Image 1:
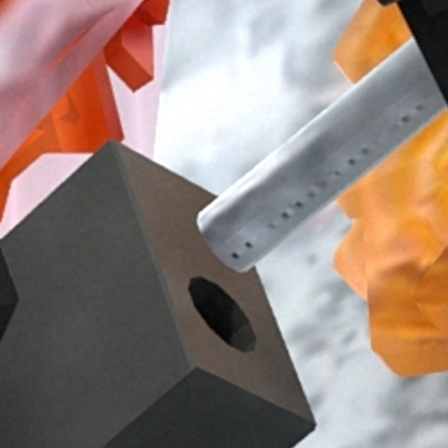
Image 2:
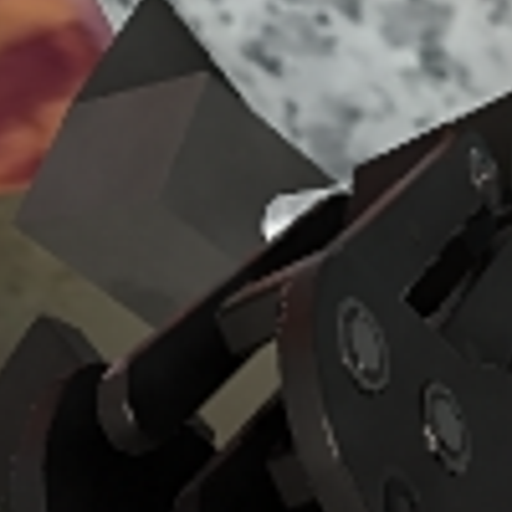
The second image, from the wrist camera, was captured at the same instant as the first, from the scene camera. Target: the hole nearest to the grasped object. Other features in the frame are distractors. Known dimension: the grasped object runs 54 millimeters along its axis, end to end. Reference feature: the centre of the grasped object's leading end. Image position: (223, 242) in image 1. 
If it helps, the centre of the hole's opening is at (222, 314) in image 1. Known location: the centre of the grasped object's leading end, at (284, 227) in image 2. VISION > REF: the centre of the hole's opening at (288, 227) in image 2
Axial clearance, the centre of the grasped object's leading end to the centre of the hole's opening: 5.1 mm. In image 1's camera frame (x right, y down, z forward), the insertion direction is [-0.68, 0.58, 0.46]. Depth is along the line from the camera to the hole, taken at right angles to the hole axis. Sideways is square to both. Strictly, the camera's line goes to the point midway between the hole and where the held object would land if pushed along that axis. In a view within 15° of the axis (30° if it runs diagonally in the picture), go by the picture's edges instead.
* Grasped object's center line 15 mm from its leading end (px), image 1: (326, 158)
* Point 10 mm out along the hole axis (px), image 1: (288, 257)
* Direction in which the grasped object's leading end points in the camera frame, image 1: [-0.70, 0.55, 0.45]
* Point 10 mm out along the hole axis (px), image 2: (339, 220)
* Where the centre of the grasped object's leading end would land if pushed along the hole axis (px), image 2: (258, 230)
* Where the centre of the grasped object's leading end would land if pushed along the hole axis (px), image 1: (190, 271)

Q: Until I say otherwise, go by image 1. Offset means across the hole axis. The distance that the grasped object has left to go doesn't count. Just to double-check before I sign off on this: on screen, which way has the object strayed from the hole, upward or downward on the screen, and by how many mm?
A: Upward, 5.8 mm

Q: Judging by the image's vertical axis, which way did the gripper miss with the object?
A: Up

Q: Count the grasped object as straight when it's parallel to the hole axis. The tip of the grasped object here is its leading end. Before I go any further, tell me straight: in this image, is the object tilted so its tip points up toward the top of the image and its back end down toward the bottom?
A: Yes

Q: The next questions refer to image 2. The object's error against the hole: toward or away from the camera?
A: Toward

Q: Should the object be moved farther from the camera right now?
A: Yes
